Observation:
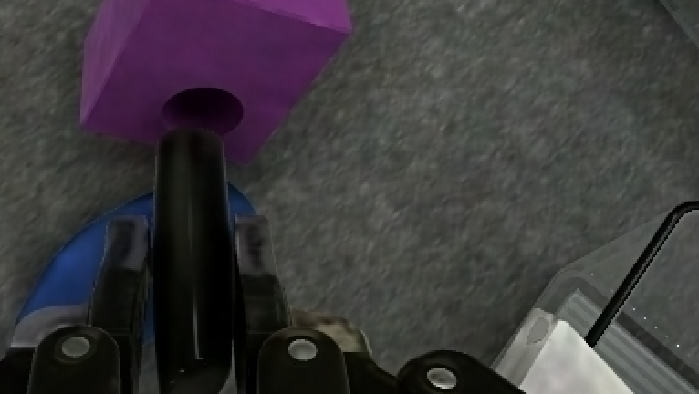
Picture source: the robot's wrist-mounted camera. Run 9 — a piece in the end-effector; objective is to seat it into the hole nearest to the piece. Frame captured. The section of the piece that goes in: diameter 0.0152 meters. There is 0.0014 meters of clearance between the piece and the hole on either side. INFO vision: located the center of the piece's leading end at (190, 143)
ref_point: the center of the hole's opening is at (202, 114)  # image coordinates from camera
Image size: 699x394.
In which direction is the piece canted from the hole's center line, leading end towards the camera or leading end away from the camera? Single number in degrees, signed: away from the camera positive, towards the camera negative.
-5.4

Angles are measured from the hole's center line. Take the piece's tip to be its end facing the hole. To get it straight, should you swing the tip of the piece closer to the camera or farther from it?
farther

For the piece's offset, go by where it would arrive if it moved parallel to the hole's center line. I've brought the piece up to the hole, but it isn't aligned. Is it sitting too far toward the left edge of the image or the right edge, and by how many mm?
The left edge, 2.9 mm

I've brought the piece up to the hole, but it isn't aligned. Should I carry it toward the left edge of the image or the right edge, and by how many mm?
The right edge, 2.9 mm

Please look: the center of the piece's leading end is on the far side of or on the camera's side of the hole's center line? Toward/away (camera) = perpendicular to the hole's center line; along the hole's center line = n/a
far side

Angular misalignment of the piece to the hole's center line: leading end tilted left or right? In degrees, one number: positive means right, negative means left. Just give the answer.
2.0

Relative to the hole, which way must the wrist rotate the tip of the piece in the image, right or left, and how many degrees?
Left, 2.0 degrees

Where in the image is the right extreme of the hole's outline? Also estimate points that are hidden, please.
(243, 111)

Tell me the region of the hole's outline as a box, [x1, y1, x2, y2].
[160, 87, 243, 139]

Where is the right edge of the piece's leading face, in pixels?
(223, 142)

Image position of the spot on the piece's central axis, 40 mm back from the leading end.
(192, 329)

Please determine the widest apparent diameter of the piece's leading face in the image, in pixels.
67 px

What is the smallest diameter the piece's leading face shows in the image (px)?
35 px

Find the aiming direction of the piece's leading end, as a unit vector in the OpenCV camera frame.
[-0.03, -0.80, 0.60]

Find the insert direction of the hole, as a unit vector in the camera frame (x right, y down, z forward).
[-0.07, -0.73, 0.67]

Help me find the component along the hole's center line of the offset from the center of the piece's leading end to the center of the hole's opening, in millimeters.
6.1 mm

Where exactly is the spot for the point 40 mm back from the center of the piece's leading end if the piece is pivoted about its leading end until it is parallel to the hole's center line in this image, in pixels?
(199, 321)

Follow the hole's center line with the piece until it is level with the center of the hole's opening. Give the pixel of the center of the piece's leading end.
(189, 121)
